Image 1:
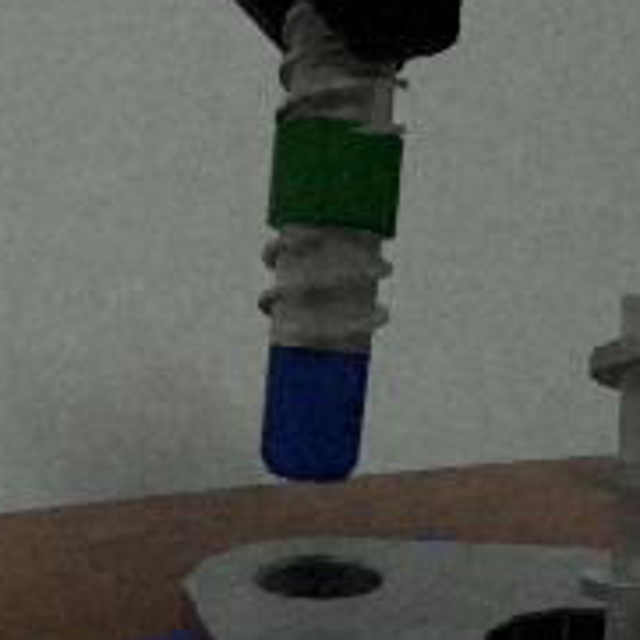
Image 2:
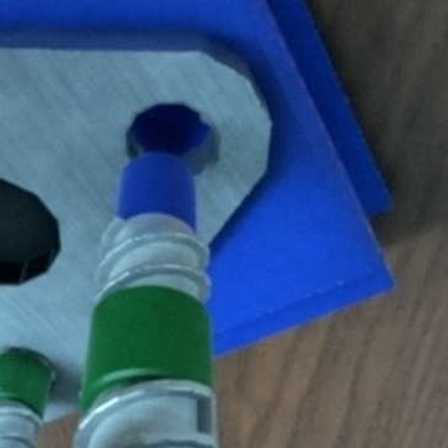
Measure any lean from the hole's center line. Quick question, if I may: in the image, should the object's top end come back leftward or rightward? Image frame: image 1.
It should come back 8° leftward.
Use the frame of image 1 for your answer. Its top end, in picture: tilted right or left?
right
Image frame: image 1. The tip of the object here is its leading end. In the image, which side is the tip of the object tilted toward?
Left
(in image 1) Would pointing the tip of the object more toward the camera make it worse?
Yes
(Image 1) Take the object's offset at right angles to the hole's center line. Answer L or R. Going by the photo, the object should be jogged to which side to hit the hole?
R
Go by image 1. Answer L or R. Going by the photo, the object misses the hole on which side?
L
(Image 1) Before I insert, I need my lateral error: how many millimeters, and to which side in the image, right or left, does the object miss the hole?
2.0 mm, left
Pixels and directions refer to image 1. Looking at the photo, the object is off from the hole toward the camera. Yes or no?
Yes
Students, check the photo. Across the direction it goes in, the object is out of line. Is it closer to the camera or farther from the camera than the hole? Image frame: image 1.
Closer
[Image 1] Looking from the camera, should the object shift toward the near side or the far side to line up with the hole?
Far side
